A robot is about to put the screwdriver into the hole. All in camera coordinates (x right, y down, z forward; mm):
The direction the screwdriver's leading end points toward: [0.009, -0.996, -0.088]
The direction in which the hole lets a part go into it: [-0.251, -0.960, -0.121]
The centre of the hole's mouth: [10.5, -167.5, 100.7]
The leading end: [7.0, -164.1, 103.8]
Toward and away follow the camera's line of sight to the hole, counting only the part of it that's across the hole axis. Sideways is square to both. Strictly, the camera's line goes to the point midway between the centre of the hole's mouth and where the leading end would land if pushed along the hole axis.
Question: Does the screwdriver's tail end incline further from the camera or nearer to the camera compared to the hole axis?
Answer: Nearer
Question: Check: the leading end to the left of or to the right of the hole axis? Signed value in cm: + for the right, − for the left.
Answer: -0.50
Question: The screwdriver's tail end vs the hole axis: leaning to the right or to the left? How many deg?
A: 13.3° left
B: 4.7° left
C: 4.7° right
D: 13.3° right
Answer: A
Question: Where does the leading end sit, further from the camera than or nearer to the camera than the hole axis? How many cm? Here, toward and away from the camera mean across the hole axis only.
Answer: Further, 0.09 cm
